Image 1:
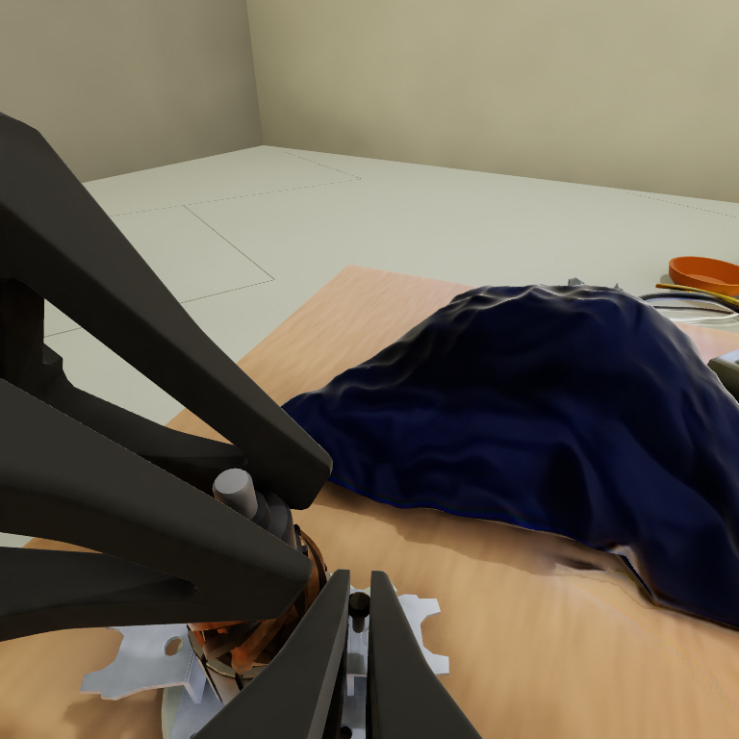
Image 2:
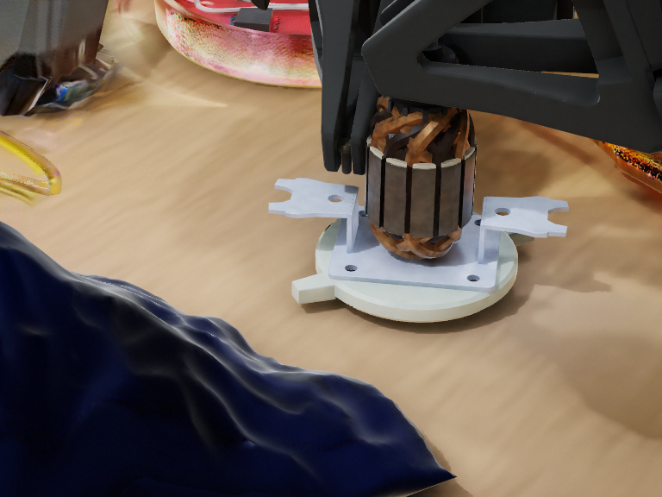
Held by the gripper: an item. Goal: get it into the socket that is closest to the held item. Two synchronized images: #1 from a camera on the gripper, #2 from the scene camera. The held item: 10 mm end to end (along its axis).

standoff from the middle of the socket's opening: 7.7 mm
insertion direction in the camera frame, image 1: [-0.01, 0.81, 0.58]
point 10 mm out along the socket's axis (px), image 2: (336, 166)
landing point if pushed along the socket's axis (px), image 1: (358, 643)
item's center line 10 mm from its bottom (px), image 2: (346, 141)
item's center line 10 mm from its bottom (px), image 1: (359, 600)
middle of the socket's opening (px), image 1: (370, 636)
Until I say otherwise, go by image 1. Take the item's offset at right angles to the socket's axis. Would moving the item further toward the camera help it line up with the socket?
No
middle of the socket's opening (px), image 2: (335, 198)
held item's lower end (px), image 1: (358, 628)
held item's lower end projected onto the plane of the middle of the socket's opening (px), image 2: (346, 196)
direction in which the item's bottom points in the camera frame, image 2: [0.02, 0.79, 0.61]
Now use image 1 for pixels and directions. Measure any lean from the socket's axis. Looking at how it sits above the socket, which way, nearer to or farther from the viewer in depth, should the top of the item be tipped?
Toward the viewer
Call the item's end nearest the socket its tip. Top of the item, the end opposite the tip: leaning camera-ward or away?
Away
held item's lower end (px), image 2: (346, 172)
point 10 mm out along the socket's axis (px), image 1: (370, 615)
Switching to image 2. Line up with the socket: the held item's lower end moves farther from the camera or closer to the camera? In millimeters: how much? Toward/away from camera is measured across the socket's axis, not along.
1.1 mm closer
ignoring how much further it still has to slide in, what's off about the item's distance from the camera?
it's too far
